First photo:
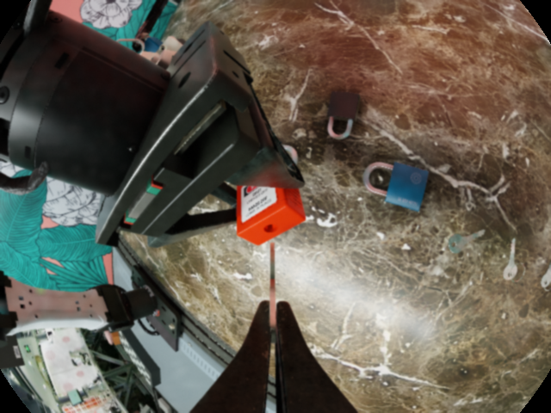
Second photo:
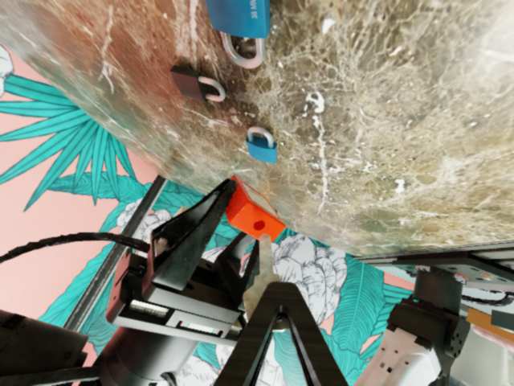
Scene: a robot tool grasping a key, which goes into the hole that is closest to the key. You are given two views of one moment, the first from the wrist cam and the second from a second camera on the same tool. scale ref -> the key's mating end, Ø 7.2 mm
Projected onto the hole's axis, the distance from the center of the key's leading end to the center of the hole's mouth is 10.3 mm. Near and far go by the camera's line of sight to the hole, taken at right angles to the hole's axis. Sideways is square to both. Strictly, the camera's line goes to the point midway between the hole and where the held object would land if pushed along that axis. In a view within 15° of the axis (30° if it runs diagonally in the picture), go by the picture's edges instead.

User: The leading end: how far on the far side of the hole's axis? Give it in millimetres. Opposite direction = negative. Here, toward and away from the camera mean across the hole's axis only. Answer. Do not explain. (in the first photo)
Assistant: 0.4
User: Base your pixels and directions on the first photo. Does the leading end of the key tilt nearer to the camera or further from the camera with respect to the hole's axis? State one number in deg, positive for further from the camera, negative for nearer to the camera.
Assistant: 17.5
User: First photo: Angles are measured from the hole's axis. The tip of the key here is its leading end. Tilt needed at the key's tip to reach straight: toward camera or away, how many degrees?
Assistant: Toward, 17.5°
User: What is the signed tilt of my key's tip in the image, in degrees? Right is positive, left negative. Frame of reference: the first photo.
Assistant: 4.5°
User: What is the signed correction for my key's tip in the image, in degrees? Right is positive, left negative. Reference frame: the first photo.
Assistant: -4.5°
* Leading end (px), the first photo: x=272, y=244
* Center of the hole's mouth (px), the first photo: x=270, y=228
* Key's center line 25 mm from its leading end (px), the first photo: x=272, y=279
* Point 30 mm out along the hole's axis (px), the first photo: x=276, y=276
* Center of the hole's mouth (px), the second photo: x=259, y=225
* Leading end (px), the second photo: x=264, y=234
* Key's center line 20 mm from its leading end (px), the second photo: x=266, y=260
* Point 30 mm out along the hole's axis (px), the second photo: x=275, y=256
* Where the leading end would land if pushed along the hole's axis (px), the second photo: x=259, y=225
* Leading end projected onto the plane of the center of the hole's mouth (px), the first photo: x=270, y=228
